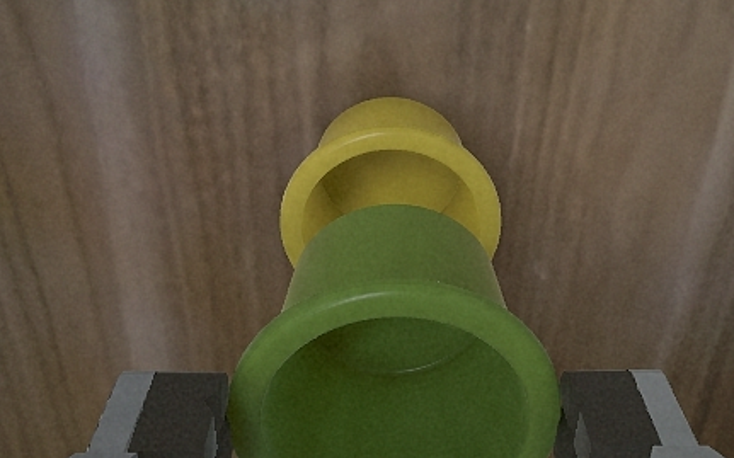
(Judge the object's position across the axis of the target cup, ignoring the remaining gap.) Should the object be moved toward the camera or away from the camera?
away from the camera

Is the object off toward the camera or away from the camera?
toward the camera

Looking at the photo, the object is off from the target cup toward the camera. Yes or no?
Yes

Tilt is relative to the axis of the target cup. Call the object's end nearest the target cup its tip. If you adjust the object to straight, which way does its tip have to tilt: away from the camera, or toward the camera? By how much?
Toward the camera, 1.5 degrees
